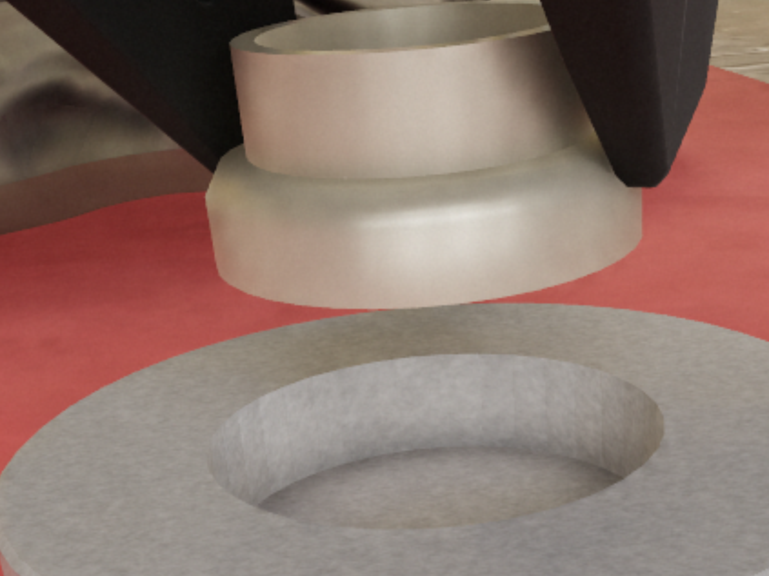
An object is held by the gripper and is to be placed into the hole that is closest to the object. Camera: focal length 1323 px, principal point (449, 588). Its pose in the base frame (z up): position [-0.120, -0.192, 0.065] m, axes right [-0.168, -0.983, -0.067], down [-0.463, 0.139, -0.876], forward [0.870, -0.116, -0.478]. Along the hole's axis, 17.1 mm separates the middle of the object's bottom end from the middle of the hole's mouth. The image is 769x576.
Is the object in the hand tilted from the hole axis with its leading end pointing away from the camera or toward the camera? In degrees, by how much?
Away, 1°
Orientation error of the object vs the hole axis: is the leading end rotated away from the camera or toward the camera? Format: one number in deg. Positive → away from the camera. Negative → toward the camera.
+1
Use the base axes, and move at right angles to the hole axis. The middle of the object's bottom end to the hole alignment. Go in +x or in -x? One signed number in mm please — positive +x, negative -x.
-1.9
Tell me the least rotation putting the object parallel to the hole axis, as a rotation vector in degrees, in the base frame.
[1, 1, 0]
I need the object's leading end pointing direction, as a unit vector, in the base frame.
[0.02, -0.01, -1.00]
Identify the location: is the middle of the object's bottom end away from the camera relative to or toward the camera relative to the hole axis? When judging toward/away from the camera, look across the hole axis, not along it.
Away
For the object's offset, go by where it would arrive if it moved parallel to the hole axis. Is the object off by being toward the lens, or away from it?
Away from the lens, 2.0 mm.
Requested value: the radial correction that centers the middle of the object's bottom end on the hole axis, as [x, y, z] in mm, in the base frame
[-1.9, 1.1, 0.0]
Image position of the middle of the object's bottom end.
(428, 240)
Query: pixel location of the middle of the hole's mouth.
(434, 428)
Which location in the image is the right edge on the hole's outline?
(661, 411)
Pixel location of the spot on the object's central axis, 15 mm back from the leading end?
(413, 63)
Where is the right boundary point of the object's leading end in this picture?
(640, 222)
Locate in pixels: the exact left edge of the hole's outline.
(207, 445)
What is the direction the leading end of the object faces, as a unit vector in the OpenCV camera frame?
[0.08, 0.87, 0.50]
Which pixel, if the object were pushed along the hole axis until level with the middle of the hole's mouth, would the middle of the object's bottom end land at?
(442, 420)
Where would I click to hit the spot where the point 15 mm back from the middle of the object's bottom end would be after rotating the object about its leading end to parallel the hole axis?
(415, 62)
